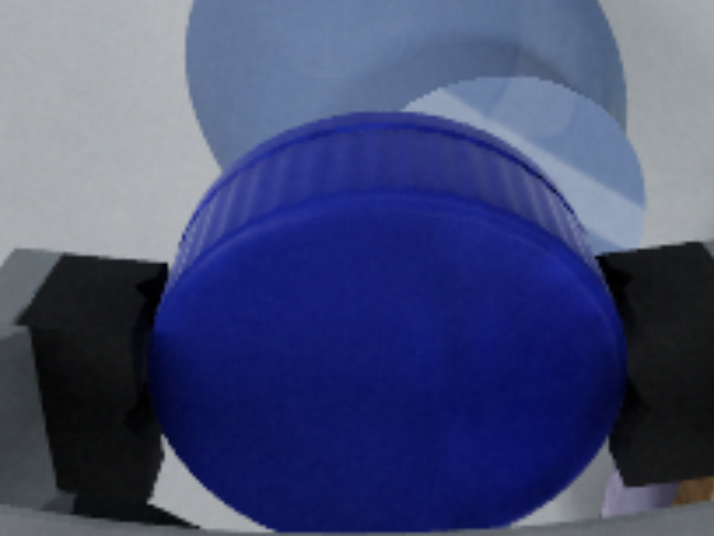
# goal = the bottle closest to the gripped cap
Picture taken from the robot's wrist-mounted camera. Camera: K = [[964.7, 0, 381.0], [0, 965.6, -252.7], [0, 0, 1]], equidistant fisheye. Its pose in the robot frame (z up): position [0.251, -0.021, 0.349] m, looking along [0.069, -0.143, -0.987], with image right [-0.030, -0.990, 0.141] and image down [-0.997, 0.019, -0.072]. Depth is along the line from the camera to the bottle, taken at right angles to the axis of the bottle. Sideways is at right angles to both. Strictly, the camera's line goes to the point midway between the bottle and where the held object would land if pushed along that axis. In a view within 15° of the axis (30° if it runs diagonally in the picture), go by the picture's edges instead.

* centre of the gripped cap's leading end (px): x=383, y=296
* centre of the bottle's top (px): x=497, y=225
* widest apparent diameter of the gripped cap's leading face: 412 px
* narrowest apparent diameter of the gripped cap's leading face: 339 px
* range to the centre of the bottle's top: 10.8 cm
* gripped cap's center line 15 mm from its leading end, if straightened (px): x=409, y=376
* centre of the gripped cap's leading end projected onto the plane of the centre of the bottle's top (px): x=371, y=258
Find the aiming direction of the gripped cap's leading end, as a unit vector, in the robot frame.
[0.03, -0.13, -0.99]
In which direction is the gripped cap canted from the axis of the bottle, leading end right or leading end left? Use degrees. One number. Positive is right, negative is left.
+8
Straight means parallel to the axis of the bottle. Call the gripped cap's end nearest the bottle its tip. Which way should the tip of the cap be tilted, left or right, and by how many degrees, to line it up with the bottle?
Left, 8 degrees
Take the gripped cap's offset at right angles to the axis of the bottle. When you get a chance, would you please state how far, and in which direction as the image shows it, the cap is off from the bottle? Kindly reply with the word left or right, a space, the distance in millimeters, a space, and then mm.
left 13.6 mm
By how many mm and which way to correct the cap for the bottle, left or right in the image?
13.6 mm right
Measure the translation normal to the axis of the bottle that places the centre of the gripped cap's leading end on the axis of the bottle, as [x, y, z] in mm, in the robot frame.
[2.5, -13.6, 0.0]
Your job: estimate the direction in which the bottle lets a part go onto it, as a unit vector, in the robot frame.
[0.00, 0.00, -1.00]
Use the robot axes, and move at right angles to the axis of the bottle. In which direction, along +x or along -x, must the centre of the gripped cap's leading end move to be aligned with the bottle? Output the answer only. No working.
+x
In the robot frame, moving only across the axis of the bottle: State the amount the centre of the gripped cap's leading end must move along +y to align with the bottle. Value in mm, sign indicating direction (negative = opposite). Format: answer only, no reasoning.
-13.6
